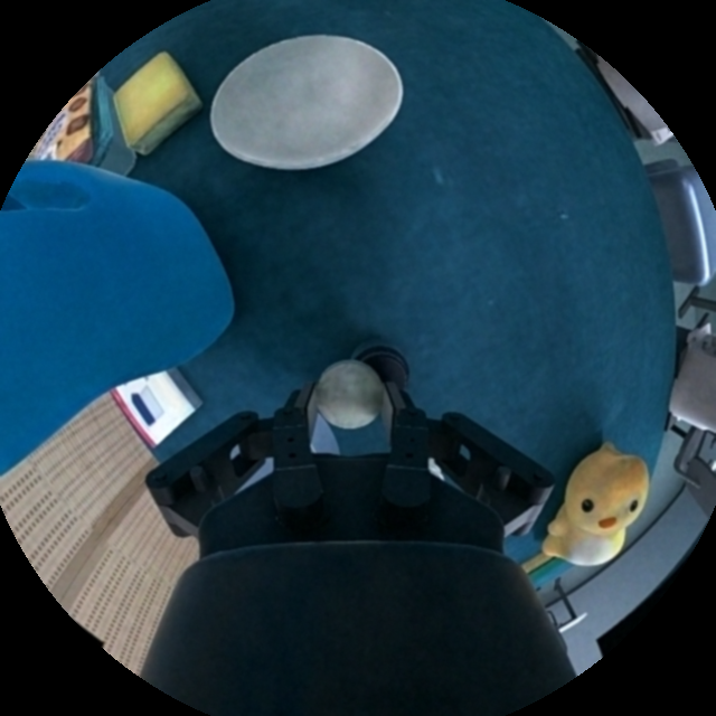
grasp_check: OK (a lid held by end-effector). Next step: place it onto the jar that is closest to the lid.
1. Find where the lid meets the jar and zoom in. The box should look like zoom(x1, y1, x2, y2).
zoom(250, 290, 440, 480)
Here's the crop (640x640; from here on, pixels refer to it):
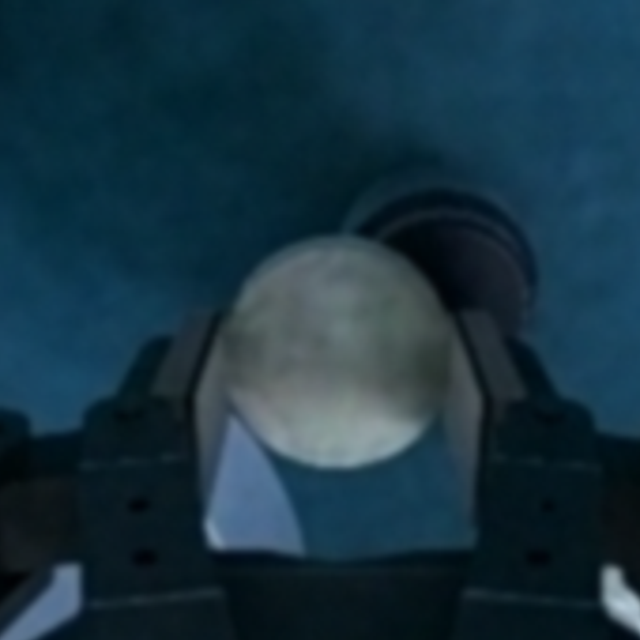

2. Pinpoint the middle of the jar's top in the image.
(444, 309)

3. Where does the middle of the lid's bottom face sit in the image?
(337, 344)

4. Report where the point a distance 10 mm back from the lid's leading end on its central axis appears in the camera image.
(337, 360)

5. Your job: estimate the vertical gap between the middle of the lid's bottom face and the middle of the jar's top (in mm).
5

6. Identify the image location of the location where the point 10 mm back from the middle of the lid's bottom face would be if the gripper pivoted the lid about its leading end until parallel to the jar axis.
(337, 368)

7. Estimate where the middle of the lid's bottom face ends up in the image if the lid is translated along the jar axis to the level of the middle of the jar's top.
(338, 333)

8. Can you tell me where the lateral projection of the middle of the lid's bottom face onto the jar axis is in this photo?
(446, 320)

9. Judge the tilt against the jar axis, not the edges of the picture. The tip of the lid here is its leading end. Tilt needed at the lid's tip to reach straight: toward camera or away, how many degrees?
Toward, 8°

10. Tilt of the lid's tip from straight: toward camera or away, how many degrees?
Away, 8°

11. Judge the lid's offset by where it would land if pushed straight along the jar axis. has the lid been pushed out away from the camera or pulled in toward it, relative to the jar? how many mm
pushed out away from the camera, 2 mm

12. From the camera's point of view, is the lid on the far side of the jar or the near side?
The far side
